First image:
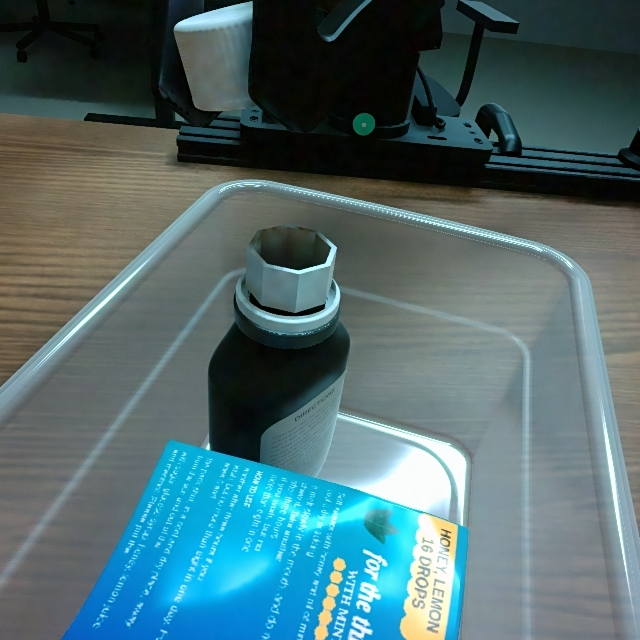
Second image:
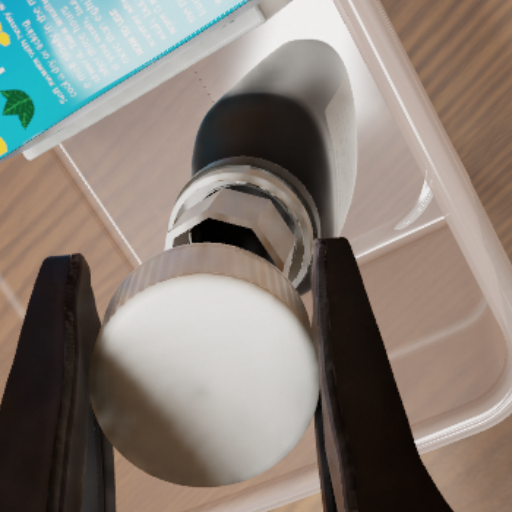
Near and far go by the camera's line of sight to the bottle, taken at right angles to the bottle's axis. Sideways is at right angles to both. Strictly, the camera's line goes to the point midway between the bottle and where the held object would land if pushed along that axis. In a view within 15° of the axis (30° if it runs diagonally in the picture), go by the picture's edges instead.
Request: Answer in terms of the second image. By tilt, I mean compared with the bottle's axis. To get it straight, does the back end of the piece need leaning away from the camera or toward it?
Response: Away from the camera
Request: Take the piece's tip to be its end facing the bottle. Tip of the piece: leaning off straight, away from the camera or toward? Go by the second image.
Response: Away
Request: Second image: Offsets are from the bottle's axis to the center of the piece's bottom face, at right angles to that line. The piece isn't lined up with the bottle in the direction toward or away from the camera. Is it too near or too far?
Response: Too near
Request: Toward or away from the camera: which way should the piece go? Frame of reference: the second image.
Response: Away from the camera
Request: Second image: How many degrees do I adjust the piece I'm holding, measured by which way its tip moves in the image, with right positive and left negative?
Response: 8.2°
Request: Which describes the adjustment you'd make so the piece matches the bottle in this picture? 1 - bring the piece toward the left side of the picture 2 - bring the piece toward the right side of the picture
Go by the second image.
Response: 1
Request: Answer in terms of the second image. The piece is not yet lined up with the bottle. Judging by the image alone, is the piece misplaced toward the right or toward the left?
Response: Toward the right
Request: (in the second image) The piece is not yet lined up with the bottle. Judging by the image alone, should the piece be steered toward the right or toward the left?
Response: Toward the left
